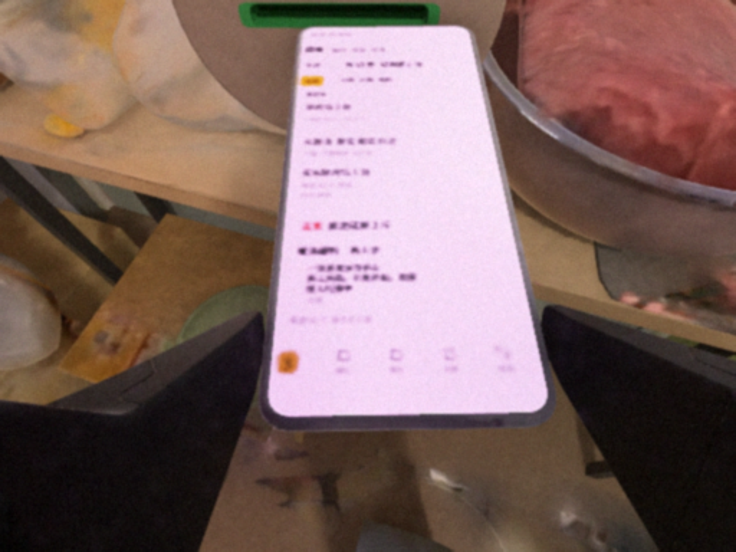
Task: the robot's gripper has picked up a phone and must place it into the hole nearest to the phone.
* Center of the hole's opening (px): (339, 15)
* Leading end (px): (385, 31)
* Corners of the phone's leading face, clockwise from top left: (305, 24), (465, 23), (462, 38), (307, 39)
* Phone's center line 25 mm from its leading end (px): (387, 68)
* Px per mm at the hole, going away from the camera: 2.4
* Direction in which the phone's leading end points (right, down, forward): [-0.02, -0.89, 0.46]
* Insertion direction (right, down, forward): [0.00, -0.87, 0.50]
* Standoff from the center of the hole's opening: 6.3 mm
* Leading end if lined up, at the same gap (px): (339, 23)
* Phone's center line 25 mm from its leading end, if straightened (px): (386, 66)
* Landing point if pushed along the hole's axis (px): (385, 23)
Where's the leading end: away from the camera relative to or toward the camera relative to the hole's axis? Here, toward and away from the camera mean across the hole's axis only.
Away
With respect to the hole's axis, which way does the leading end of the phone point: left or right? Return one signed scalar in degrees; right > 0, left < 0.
-1.1
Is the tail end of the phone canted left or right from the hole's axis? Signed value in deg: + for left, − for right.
-1.1
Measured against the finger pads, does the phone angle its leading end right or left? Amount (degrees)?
0.5° right
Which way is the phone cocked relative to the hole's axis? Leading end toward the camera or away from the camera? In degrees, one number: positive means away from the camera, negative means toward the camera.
-2.0
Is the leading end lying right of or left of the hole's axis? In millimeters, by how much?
20.1 mm right
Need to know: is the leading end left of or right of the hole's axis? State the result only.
Right
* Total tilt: 2.3°
